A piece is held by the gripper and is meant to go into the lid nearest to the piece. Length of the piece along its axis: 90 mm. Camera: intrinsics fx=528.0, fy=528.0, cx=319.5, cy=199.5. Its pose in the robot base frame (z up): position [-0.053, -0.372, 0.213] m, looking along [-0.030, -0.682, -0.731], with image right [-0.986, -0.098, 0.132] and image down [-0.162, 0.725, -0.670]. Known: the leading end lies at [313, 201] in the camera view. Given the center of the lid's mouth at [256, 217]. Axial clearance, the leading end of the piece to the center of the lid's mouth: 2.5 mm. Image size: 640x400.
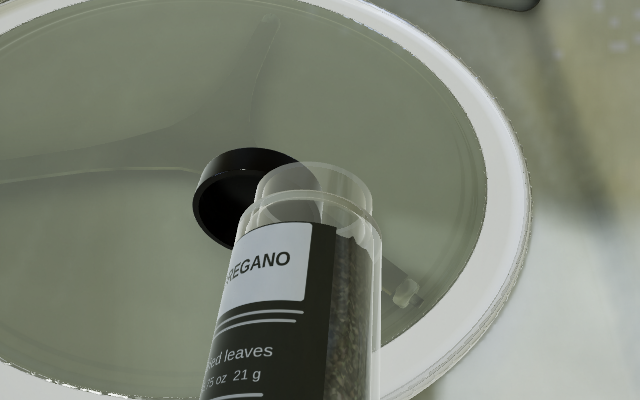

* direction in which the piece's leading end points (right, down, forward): [0.08, -0.78, 0.63]
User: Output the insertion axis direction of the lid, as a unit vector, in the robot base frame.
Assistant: [0.00, -1.00, -0.02]
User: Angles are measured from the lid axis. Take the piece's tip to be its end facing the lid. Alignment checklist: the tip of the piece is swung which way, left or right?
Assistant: left
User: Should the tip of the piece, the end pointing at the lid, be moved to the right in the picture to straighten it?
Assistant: Yes
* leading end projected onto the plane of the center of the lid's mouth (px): [314, 195]
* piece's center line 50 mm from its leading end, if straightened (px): [293, 340]
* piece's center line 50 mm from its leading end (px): [296, 349]
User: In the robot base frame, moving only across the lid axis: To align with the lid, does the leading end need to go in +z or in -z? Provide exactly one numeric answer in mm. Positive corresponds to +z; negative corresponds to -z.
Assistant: -15
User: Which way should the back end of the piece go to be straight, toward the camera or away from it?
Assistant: Toward the camera, by 5.3°.
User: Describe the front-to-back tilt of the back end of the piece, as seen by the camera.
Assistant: Leaning away from the camera
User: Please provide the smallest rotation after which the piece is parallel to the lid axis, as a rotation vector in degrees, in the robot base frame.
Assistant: [5, 0, -1]
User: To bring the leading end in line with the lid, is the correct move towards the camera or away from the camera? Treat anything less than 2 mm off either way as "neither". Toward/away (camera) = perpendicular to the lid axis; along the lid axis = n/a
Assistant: away
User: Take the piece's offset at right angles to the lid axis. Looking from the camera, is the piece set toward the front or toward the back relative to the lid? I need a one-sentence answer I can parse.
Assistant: It is set toward the front.
